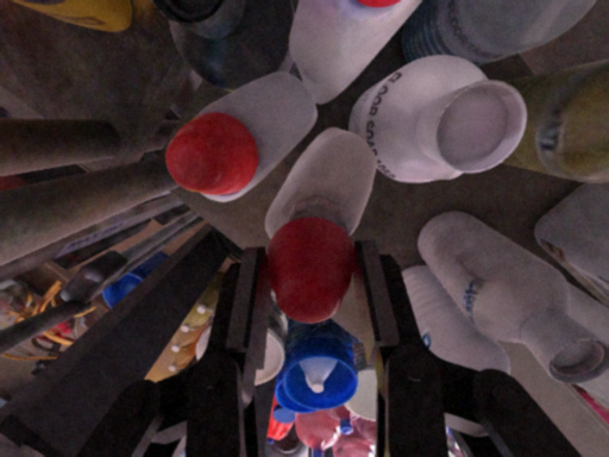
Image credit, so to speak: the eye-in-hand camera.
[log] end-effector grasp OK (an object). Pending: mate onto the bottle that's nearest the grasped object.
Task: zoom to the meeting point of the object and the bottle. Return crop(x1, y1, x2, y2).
crop(210, 140, 380, 310)
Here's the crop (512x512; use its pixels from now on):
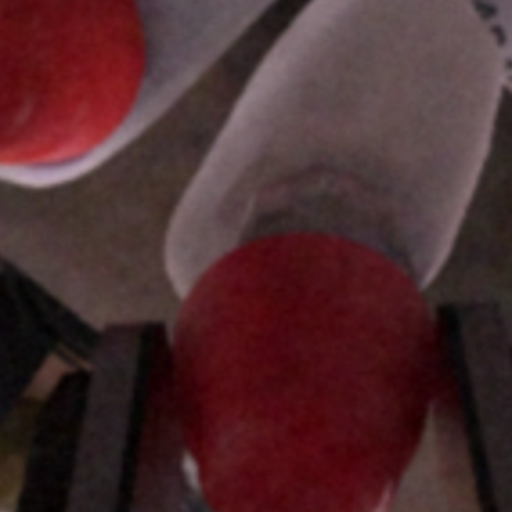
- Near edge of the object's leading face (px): (310, 229)
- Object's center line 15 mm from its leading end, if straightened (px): (300, 414)
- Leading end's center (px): (304, 354)
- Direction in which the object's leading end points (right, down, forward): [0.05, -0.37, 0.93]
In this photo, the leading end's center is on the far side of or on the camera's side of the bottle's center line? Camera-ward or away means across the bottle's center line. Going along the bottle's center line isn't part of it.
Far side
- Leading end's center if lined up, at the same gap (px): (318, 319)
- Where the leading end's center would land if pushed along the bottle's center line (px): (307, 308)
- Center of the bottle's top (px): (320, 276)
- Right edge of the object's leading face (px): (437, 361)
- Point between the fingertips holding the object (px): (303, 393)
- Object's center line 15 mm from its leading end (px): (301, 414)
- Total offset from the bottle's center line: 5.4 mm
